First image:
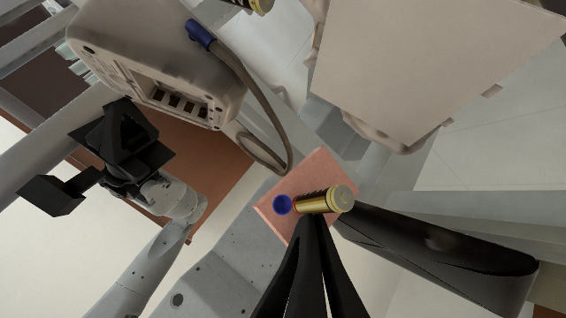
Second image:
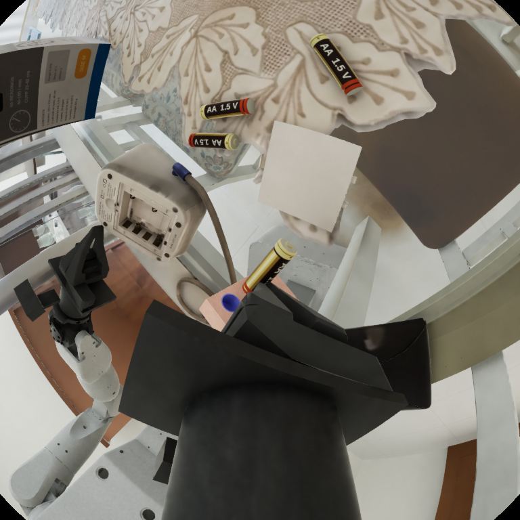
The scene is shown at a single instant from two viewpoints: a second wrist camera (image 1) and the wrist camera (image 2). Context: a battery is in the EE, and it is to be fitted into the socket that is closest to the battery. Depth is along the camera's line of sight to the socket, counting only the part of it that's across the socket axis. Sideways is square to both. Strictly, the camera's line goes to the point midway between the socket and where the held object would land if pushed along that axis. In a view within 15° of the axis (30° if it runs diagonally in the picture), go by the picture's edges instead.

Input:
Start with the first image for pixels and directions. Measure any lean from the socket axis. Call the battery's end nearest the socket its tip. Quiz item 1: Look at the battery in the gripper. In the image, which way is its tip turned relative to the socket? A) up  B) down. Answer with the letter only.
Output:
B

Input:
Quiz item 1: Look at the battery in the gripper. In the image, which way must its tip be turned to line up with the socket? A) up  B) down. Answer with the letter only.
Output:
A

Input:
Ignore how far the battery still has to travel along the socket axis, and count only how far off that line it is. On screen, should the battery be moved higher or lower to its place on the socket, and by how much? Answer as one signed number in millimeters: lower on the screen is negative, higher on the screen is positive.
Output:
-1.3 mm

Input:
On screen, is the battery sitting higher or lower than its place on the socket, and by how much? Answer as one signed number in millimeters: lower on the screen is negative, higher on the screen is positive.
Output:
+1.3 mm

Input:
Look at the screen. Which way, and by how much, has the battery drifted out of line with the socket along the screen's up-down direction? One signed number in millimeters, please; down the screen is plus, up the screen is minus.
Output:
-1.3 mm

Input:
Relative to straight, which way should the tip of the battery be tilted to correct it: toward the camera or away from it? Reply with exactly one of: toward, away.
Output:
away

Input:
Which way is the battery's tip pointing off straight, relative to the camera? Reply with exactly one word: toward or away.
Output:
toward

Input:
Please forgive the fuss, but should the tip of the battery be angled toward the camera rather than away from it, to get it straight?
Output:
No

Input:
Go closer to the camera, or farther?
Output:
Closer.
